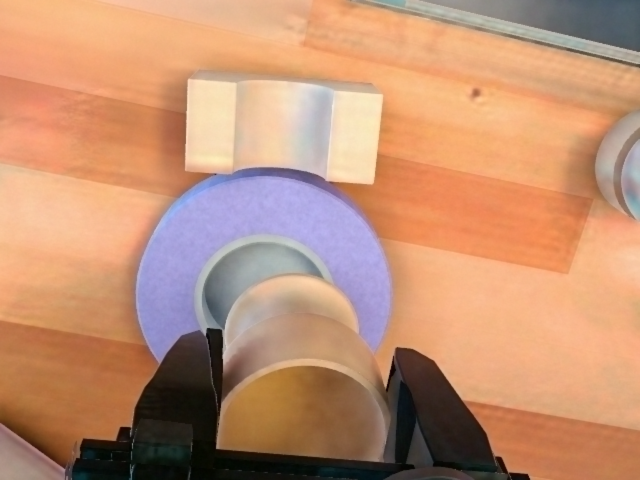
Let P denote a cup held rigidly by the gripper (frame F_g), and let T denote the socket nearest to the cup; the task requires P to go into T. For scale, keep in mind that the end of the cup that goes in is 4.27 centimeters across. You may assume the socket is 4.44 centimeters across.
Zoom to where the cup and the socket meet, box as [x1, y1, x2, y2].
[150, 120, 510, 480]
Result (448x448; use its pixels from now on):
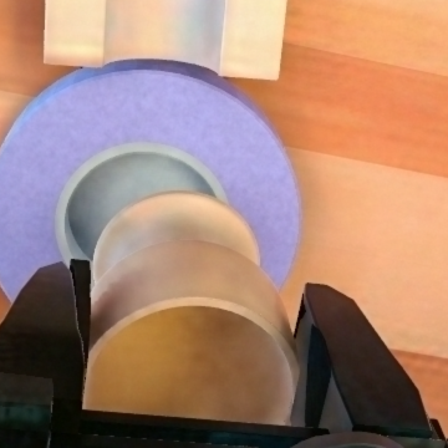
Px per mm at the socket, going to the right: 3.5
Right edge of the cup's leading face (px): (259, 263)
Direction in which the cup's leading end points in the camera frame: [-0.08, -0.37, 0.93]
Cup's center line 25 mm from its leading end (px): (182, 316)
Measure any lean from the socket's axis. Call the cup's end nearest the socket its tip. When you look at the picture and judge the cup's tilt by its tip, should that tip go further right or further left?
The tip should go further right.
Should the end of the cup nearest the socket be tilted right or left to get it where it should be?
right
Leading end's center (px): (176, 265)
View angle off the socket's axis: 23°
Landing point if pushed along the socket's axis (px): (174, 225)
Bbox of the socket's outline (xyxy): [64, 151, 222, 297]
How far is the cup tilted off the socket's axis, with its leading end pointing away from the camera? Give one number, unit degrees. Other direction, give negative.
-3
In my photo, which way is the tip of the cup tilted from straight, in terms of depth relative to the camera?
Toward the camera
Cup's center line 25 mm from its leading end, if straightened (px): (178, 311)
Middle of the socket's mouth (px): (143, 226)
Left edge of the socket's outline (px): (64, 226)
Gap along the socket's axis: 26 mm
